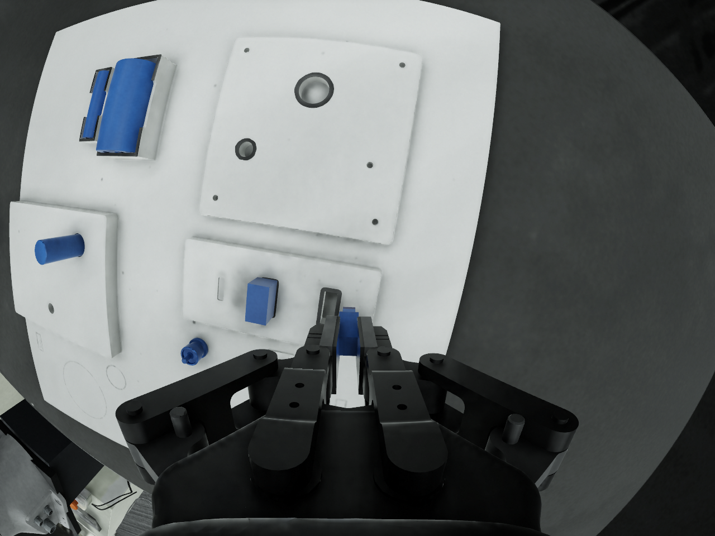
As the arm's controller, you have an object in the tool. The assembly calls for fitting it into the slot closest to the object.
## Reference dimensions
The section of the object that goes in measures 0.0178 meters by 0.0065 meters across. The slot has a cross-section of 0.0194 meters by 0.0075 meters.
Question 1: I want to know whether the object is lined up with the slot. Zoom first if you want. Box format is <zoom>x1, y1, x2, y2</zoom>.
<zoom>310, 290, 410, 390</zoom>
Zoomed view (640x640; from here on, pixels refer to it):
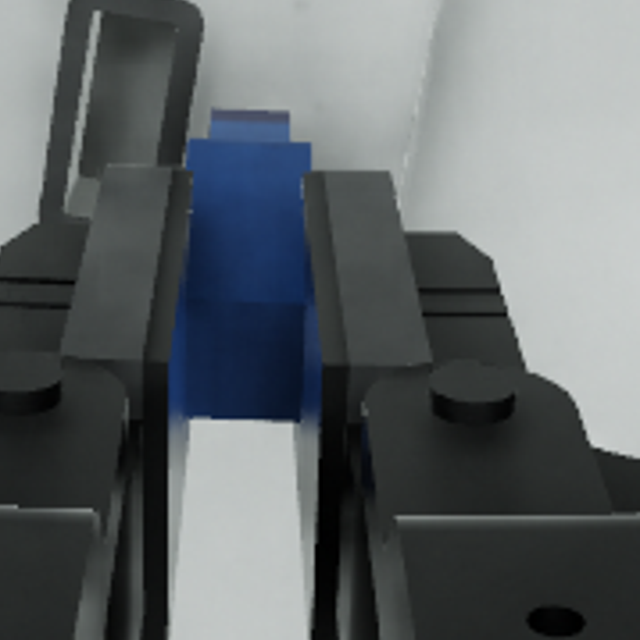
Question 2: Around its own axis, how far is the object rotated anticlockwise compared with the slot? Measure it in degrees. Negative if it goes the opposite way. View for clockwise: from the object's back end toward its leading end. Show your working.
Across its leading end, its midline runs from [207, 207] to [285, 210]
Matched to the slot, that would run from [207, 203] to [284, 214]
So it's rolled about 7° anticlockwise
Final answer: +7
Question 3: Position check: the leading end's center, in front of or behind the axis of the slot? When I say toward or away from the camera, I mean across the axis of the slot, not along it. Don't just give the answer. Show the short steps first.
Leading end at [246, 209], slot at [119, 121]
Gap along the axis ≈ 9.7 mm
Pushed straight in, it lands at [250, 170]
Its miss has a component of 20.6 px away from the viewer
Scale that way ≈ 10.84 px/mm
Offset = 20.6 / 10.84 = 1.9 mm
Final answer: behind
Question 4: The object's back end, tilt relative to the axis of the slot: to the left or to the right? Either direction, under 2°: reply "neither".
right
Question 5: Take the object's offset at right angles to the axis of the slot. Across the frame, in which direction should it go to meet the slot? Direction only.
left
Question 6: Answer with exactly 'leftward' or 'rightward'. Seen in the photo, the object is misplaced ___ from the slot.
rightward
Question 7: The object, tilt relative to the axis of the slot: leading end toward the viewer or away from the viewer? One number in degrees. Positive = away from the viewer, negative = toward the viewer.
-4
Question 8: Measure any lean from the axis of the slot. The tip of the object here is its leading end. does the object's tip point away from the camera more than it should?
no
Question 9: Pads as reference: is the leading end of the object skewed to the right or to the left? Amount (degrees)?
0°
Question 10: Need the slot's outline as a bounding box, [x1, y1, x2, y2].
[61, 8, 179, 231]
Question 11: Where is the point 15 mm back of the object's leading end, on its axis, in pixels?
[244, 290]
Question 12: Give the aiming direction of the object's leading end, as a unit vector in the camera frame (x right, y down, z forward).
[-0.02, -0.26, 0.97]
